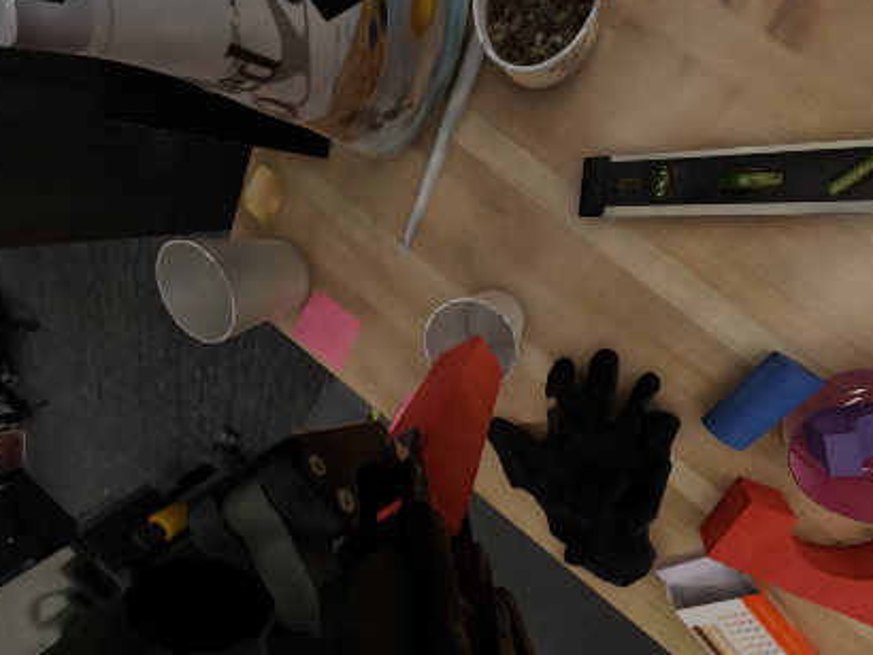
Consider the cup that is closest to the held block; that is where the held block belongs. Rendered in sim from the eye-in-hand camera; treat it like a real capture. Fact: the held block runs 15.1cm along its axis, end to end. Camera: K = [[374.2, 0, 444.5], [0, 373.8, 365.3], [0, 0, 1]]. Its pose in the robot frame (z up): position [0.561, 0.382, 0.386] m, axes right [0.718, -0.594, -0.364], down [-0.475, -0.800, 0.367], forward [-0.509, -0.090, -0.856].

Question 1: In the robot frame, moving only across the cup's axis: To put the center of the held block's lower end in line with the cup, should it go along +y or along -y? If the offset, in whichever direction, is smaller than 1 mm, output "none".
+y

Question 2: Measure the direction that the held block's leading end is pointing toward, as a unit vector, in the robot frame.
[-0.05, 0.12, -0.99]

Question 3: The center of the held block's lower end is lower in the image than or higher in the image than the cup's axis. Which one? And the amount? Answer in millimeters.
6.0 mm lower

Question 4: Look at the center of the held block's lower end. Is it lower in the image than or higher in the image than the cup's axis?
lower

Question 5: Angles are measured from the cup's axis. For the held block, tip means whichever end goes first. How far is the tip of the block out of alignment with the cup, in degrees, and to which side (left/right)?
7 degrees, left

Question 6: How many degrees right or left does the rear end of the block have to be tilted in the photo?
7° left.

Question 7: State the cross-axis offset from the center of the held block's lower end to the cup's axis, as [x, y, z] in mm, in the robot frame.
[-2.2, 9.6, 0.0]

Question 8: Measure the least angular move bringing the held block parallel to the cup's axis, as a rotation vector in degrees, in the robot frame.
[-7, -3, 0]

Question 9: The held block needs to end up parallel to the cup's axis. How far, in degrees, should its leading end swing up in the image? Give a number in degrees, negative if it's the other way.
-4

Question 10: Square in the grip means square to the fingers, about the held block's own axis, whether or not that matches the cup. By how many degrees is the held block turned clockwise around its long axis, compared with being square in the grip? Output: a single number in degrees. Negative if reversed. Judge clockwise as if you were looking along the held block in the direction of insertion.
-1

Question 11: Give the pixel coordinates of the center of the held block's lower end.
[471, 362]

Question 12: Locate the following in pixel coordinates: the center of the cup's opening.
[468, 347]

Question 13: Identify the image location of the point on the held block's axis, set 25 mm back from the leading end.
[465, 377]

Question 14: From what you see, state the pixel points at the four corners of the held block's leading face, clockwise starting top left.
[440, 353], [480, 332], [504, 370], [464, 389]

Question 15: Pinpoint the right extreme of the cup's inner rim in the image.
[515, 353]

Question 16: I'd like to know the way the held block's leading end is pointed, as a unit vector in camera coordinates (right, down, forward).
[0.25, -0.44, 0.86]

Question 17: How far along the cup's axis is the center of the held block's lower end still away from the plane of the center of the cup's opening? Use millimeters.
Unclear from this far: probably 0 to 31 mm. A closer look would settle it.

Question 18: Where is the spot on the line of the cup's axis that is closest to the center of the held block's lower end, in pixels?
[462, 353]

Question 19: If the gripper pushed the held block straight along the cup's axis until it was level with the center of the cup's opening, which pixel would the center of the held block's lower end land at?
[477, 355]
